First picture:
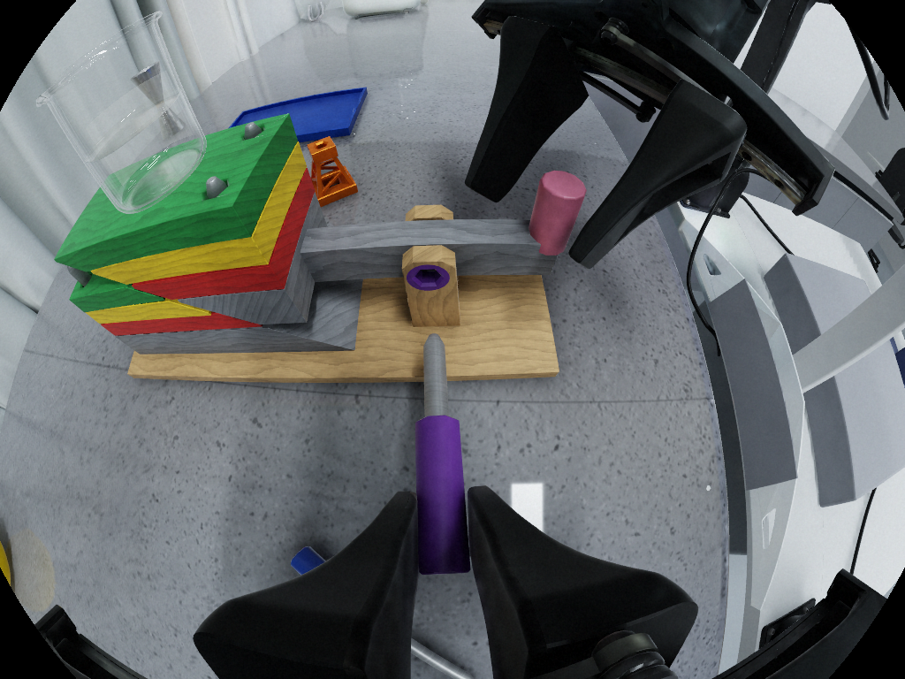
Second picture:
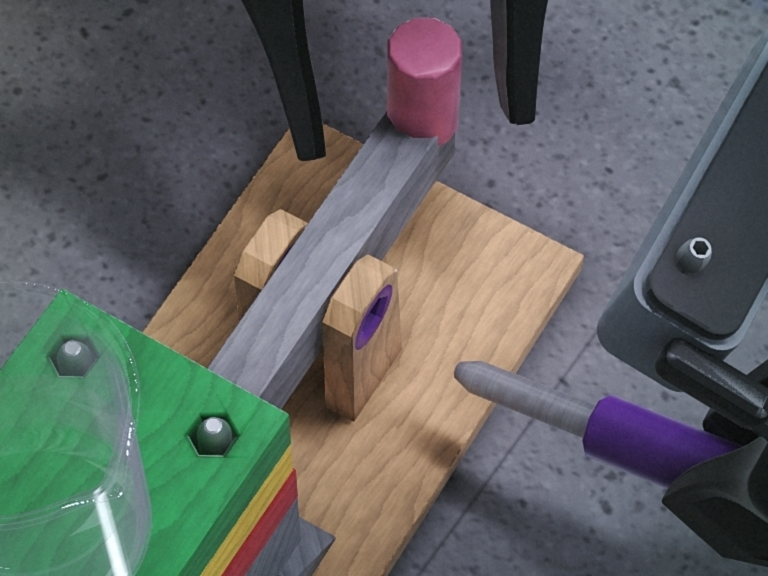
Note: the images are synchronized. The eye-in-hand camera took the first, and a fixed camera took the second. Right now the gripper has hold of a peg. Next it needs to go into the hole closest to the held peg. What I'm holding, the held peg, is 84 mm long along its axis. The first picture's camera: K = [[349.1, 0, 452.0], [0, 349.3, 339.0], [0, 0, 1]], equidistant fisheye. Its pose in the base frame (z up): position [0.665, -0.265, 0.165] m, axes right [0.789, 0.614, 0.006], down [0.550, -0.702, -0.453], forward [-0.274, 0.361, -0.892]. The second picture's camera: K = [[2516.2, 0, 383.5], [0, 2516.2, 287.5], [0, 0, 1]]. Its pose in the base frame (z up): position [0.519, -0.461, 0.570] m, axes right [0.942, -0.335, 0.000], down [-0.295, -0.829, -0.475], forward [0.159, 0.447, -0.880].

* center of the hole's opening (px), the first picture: [428, 277]
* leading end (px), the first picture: [433, 336]
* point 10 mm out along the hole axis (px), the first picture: [428, 298]
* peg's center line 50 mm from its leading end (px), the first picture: [439, 464]
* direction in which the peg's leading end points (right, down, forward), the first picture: [-0.06, -0.79, 0.61]
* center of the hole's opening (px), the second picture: [372, 316]
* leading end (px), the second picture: [457, 369]
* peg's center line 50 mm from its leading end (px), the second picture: [651, 446]
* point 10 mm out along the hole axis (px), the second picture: [410, 336]
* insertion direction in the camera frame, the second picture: [-0.86, -0.45, 0.24]
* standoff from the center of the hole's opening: 21.7 mm
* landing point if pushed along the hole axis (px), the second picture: [376, 326]
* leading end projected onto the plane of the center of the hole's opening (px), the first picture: [433, 289]

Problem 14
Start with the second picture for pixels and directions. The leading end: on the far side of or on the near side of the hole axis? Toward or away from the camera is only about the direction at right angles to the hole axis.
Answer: far side

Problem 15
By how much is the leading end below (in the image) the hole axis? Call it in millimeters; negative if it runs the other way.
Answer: 1.7

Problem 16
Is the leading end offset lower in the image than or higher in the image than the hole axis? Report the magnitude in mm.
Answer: lower, 1.7 mm

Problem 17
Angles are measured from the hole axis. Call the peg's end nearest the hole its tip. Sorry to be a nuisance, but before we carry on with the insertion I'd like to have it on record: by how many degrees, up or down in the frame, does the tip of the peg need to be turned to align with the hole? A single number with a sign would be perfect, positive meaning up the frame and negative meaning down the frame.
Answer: +6°

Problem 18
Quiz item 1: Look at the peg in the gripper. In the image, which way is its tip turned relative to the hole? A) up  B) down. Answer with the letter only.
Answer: B

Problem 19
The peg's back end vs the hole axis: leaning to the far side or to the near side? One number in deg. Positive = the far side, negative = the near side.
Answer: -9

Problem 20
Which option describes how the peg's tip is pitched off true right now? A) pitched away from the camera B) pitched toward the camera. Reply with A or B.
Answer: A

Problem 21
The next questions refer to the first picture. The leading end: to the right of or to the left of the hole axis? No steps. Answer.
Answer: right

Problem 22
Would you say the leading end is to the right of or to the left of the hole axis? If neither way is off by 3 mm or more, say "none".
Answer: none
